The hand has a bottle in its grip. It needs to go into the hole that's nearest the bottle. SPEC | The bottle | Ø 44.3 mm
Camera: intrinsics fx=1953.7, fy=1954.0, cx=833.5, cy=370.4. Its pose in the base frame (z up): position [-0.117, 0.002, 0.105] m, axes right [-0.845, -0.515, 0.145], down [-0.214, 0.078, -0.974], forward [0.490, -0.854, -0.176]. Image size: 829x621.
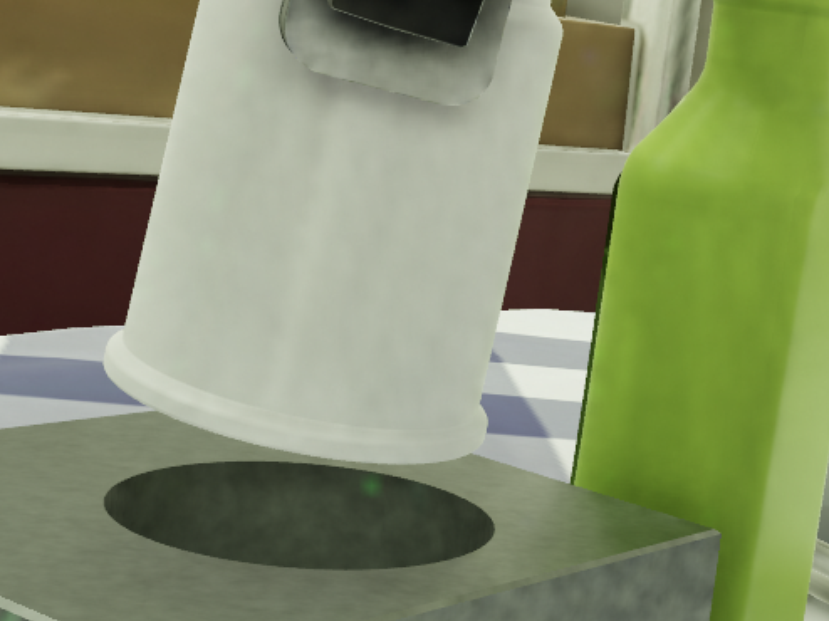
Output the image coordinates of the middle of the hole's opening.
[304, 511]
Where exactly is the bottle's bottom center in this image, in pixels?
[298, 399]
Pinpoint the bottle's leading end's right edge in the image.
[483, 436]
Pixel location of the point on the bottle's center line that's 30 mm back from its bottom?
[354, 154]
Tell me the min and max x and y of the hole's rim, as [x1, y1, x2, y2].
[104, 461, 494, 569]
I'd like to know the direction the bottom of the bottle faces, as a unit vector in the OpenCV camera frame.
[-0.27, 0.95, 0.19]
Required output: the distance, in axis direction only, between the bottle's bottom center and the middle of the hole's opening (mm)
13.4 mm
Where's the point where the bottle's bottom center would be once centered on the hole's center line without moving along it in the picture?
[315, 402]
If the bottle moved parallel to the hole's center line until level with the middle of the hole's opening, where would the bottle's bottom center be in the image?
[287, 508]
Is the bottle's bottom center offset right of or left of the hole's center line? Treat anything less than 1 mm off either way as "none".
Left
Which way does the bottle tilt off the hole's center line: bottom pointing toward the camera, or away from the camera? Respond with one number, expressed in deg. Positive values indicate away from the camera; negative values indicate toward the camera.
3
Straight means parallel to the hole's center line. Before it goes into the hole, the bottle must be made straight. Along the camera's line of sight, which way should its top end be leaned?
Away from the camera
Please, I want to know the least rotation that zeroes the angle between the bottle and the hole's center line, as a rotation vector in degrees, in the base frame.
[-3, 7, 0]
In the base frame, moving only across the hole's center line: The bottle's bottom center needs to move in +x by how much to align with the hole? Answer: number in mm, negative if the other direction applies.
-1.8
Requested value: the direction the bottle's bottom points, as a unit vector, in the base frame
[0.11, 0.05, -0.99]
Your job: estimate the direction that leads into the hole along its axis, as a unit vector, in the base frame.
[0.00, 0.00, -1.00]
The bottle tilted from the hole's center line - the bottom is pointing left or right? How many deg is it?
Left, 7°
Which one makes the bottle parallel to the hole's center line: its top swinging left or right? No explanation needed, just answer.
Left
